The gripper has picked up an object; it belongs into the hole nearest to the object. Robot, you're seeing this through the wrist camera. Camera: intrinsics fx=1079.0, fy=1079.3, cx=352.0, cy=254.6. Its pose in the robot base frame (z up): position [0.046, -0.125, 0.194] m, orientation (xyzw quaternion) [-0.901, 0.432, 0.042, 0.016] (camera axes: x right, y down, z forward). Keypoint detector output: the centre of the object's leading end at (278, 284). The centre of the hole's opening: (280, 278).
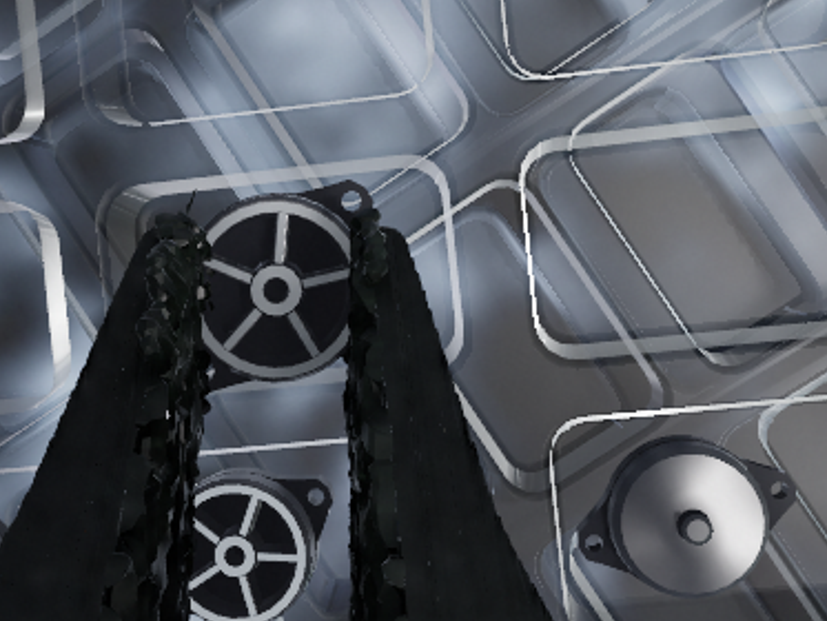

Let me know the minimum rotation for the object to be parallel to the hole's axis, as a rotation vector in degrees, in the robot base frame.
[-8, -2, 0]

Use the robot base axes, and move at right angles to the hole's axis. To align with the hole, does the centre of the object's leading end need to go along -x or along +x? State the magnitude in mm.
-x, 1.1 mm

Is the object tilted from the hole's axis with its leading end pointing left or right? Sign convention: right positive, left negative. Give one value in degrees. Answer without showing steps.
-7

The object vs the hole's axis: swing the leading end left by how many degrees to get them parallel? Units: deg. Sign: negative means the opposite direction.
-7

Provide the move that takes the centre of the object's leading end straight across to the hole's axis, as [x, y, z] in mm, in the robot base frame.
[-1.1, 1.8, 0.0]

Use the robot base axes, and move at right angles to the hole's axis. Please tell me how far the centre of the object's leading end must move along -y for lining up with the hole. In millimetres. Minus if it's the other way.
-1.8
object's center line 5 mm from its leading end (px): (276, 288)
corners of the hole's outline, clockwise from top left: (96, 186), (446, 145), (470, 372), (120, 406)
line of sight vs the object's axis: 5°
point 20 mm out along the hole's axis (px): (249, 283)
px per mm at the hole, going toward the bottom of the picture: 8.4
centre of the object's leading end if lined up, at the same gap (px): (258, 282)
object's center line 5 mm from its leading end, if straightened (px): (270, 286)
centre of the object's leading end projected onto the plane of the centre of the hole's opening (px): (298, 280)
